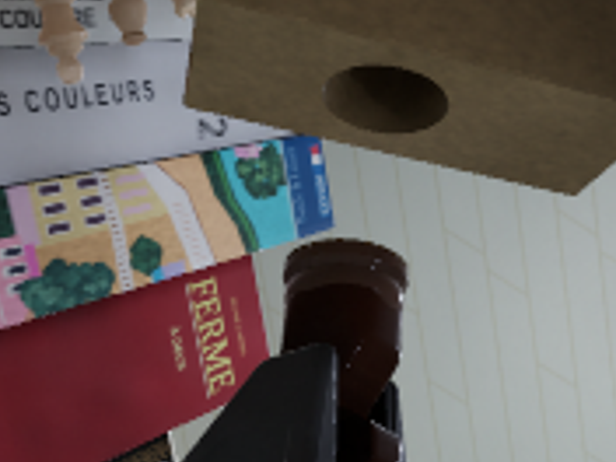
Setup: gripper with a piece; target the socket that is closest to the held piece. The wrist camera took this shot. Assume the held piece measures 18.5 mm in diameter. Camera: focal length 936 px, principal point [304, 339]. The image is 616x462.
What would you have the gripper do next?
Swing the piece's rear end 4 degrees to the left and 7 degrees away from the viewer, pivoting on its leading end. Shift the piece 2 mm to the right. Then slide it straight in.
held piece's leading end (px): [346, 269]
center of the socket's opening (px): [384, 101]
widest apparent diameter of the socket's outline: 128 px
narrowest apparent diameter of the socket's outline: 67 px
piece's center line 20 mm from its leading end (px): [338, 396]
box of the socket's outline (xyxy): [321, 65, 448, 133]
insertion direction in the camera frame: [0.15, -0.95, 0.28]
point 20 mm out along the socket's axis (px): [368, 218]
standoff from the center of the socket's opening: 28 mm
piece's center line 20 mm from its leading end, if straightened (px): [327, 400]
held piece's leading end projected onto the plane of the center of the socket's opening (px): [370, 100]
